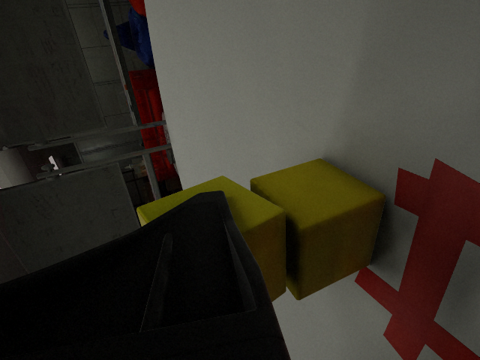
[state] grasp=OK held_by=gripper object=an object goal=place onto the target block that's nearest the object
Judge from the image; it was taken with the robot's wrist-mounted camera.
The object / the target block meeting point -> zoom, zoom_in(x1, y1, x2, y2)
zoom_in(120, 90, 390, 360)
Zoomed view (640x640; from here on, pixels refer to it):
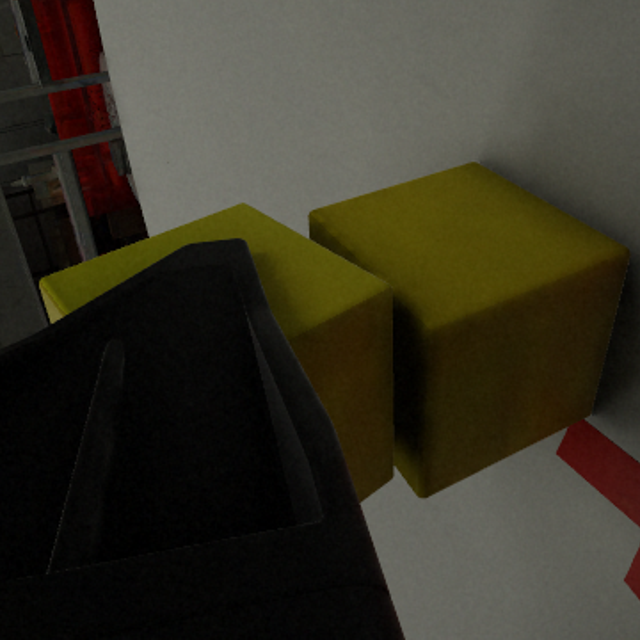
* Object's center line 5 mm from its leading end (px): (298, 341)
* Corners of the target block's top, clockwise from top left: (304, 209), (429, 329), (419, 504), (315, 361)
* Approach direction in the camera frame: [0.91, -0.27, 0.33]
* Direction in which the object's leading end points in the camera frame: [0.80, -0.32, 0.50]
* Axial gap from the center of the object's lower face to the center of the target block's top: 8.3 mm
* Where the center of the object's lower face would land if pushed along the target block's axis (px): (348, 319)
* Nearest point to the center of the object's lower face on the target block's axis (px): (327, 362)
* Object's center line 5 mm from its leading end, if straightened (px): (296, 339)
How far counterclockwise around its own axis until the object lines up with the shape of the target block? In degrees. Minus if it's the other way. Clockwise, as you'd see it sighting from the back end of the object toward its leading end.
-4
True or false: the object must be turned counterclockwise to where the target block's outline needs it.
False
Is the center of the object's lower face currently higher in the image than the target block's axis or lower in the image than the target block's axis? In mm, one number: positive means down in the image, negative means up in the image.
-7.0
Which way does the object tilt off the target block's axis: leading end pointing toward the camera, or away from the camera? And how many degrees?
Away, 10 deg
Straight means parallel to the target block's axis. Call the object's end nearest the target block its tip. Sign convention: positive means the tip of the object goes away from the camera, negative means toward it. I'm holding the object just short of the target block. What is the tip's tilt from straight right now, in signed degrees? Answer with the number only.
10
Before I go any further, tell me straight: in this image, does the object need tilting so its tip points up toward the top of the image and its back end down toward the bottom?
No
